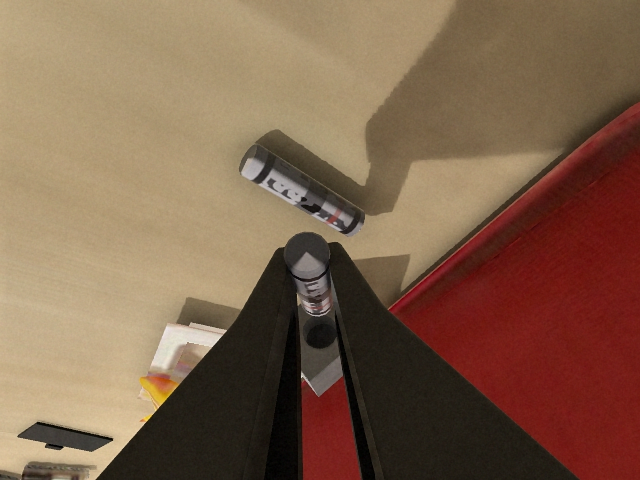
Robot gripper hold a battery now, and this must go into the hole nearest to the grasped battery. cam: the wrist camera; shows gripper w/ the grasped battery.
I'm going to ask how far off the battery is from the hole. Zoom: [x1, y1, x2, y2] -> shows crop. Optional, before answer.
[250, 220, 390, 360]
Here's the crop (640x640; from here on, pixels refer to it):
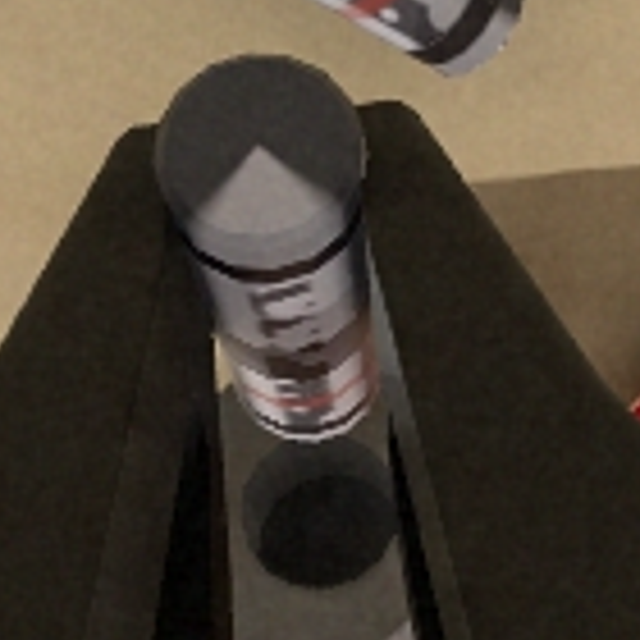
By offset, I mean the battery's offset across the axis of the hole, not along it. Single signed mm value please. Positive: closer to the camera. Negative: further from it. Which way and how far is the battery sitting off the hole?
-2.4
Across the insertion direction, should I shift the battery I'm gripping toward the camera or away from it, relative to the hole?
I should shift it toward the camera.
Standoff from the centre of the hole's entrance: 22.1 mm
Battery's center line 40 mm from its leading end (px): (264, 173)
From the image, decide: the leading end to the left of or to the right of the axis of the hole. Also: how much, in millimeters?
Right, 2.3 mm
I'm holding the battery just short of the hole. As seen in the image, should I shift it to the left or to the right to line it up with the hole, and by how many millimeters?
To the left, 2.3 mm
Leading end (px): (309, 371)
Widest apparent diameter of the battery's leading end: 147 px
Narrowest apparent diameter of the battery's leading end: 141 px
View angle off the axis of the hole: 18 deg
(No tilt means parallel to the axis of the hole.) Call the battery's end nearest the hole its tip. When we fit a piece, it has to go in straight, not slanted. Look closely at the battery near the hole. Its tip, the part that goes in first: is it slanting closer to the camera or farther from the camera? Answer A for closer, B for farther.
B
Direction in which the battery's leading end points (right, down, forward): [0.05, 0.38, 0.92]
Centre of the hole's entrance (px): (319, 508)
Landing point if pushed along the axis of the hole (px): (338, 472)
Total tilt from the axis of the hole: 7 deg
